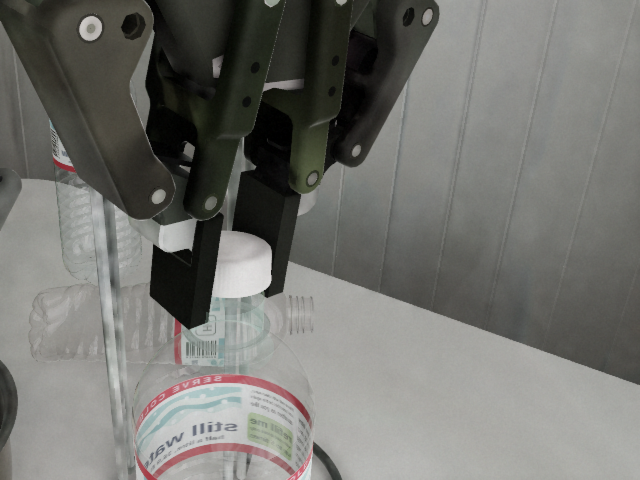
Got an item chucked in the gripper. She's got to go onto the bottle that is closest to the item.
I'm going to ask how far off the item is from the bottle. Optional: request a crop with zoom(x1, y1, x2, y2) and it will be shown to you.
zoom(130, 180, 310, 360)
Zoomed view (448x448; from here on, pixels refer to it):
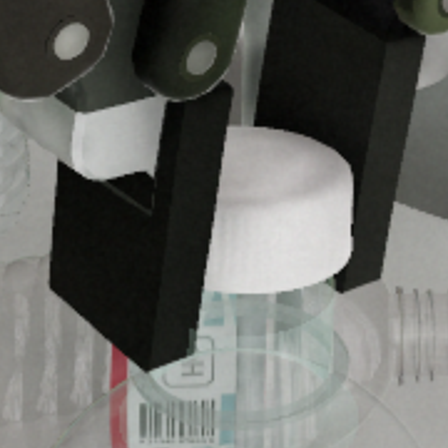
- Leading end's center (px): [243, 244]
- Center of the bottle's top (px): [240, 356]
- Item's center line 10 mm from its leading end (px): [246, 172]
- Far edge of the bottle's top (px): [241, 297]
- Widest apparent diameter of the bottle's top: 217 px
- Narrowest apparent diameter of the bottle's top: 123 px
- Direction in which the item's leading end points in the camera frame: [-0.08, 0.92, 0.38]
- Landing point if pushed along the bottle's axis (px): [241, 338]

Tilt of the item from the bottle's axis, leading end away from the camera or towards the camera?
Towards

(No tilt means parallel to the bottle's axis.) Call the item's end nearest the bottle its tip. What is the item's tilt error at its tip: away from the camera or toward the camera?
The tip is off by 5° toward the camera.

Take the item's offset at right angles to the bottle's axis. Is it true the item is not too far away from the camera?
No

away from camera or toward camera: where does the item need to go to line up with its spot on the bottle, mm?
toward camera, 4 mm

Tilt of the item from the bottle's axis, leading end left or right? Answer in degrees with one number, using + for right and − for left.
-1
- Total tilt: 5 deg
